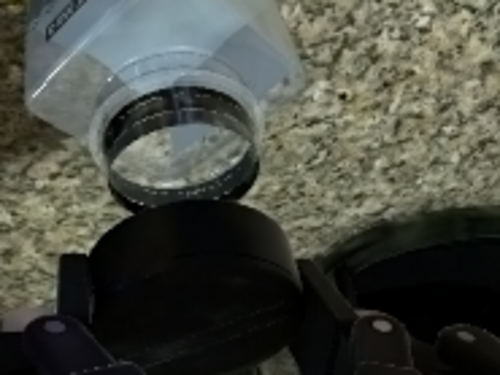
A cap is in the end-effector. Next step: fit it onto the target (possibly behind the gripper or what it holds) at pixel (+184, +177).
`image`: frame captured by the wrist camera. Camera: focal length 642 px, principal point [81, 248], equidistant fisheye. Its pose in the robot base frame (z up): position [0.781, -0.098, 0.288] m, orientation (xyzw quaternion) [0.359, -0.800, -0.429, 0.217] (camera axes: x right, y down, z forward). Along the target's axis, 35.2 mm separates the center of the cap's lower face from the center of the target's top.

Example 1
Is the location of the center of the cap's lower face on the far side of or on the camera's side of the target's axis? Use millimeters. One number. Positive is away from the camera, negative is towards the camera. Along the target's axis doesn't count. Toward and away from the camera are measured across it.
-6.1

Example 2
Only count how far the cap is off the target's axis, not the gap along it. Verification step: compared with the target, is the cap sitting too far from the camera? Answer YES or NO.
NO

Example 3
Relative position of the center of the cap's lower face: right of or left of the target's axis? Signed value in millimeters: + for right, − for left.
-2.8

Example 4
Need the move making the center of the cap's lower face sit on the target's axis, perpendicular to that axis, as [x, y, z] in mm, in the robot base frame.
[-6.7, 0.4, 0.0]

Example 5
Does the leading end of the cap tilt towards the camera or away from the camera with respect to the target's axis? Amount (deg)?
7° away

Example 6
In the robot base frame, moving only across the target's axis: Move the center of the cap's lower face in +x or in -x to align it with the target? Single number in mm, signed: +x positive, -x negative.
-6.7

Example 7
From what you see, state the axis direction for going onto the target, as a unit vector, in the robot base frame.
[0.00, 0.00, -1.00]
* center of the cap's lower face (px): [188, 269]
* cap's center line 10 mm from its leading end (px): [193, 301]
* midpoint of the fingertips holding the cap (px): [185, 285]
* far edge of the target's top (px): [191, 222]
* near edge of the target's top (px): [175, 121]
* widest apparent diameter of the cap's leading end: 208 px
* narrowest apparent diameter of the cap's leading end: 126 px
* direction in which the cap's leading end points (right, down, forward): [-0.01, -0.78, 0.63]
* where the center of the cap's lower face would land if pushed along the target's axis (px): [173, 165]
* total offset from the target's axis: 6.7 mm
